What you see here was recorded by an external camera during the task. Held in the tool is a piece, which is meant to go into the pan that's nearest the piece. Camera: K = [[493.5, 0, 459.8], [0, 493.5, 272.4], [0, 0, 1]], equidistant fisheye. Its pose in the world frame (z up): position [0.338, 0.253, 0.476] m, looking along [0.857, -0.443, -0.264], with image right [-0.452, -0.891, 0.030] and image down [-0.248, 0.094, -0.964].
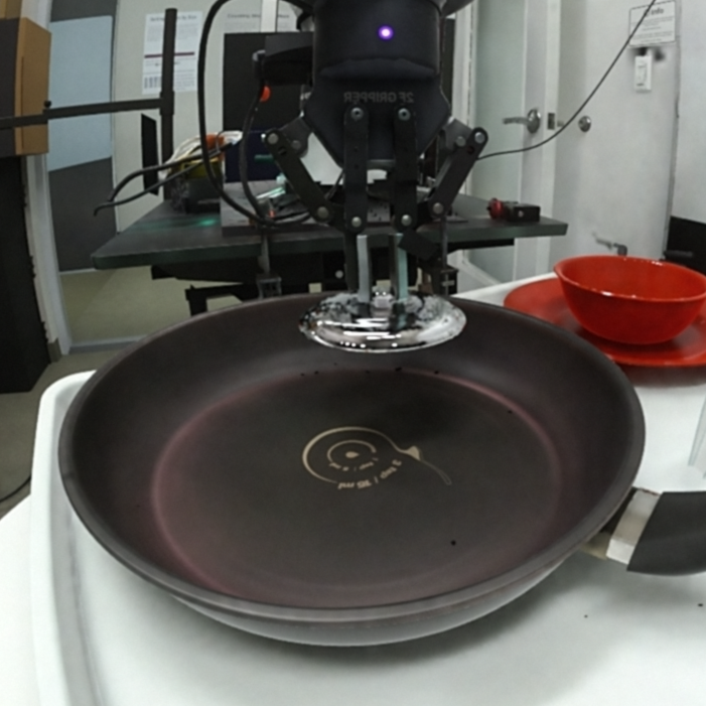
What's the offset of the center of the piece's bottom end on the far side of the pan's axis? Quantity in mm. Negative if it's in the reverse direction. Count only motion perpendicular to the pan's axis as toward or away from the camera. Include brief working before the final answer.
Lower end at [382, 319], pan at [346, 375]
Gap along the axis ≈ 20.5 mm
Pushed straight in, it lands at [383, 351]
Its miss has a component of 22.5 px away from the camera
Scale that way ≈ 0.76 px/mm
Offset = 22.5 / 0.76 = 29.6 mm
Final answer: 29.6

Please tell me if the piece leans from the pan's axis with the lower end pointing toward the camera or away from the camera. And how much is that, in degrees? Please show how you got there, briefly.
If it were straight, the piece would be seen about 69° from end-on
It's seen about 70° from end-on
Its back end leans 70 - 69 = 1° away from the camera, so its lower end points toward the camera
Final answer: 1° toward

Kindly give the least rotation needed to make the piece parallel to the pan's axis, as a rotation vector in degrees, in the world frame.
[0, -1, 0]

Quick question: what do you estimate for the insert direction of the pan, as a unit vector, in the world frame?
[0.00, 0.00, -1.00]

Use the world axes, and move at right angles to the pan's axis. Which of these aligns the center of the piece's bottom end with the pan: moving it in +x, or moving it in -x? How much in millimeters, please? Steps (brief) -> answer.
Move right ≈ -21.4 mm, along [-0.27, -0.96, 0.00]
Move away from the camera ≈ -29.4 mm, along [0.96, -0.27, 0.00]
x: -21.4 × -0.27 + -29.4 × 0.96 = -22.4 mm
Final answer: 22.4 mm -x

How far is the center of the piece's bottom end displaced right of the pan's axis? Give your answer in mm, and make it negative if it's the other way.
21.4

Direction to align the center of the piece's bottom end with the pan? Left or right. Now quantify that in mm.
21.4 mm left
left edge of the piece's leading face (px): [299, 322]
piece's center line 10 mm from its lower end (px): [381, 303]
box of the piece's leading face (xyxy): [298, 295, 465, 353]
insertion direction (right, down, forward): [-0.03, 0.96, 0.26]
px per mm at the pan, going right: 1.8
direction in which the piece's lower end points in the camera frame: [-0.02, 0.97, 0.25]
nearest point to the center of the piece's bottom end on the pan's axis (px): [344, 340]
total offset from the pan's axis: 36.4 mm
